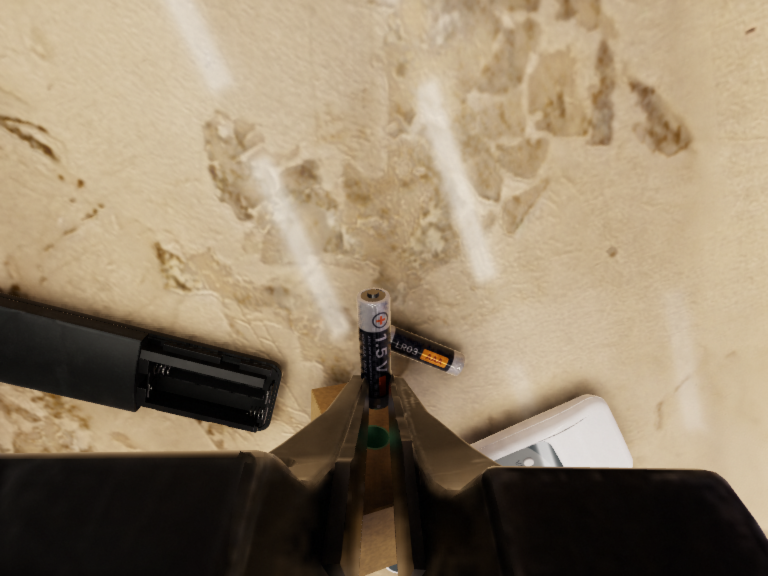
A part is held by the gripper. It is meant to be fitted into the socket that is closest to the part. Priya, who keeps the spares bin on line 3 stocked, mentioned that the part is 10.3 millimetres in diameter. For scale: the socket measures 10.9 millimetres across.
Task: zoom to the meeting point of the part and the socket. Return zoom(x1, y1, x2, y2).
zoom(280, 300, 480, 500)
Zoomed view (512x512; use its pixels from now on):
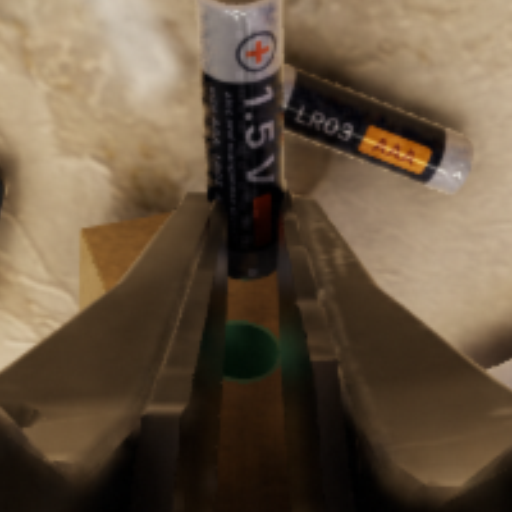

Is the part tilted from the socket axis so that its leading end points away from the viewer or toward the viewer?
Away

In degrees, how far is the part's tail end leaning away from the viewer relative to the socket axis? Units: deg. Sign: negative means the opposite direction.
-7

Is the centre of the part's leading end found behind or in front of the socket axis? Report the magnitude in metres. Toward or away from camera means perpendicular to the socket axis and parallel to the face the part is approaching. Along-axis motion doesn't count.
Behind, 0.0005 m

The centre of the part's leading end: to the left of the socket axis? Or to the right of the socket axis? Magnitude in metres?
Left, 0.0003 m

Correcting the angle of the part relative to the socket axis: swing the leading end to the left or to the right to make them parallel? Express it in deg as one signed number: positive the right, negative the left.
-6

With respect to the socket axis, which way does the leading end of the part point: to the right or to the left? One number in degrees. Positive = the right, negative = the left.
6

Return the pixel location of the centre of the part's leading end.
(248, 254)

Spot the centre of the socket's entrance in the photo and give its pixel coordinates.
(240, 350)

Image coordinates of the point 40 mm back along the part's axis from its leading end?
(239, 9)

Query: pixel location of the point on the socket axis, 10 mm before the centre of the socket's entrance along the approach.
(246, 295)

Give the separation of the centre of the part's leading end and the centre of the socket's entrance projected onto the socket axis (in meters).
0.0166 m

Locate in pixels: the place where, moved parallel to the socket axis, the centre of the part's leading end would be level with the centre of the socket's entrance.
(239, 348)
